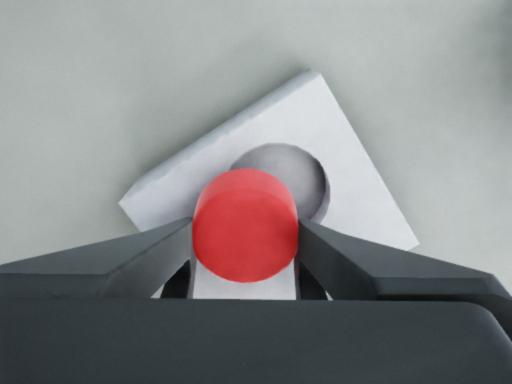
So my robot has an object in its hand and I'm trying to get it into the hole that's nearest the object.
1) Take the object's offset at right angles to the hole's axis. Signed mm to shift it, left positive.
-9.5 mm
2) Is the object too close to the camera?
No.
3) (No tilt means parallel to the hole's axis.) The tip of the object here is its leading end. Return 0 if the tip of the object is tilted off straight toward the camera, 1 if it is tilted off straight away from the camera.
0
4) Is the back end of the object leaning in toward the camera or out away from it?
away
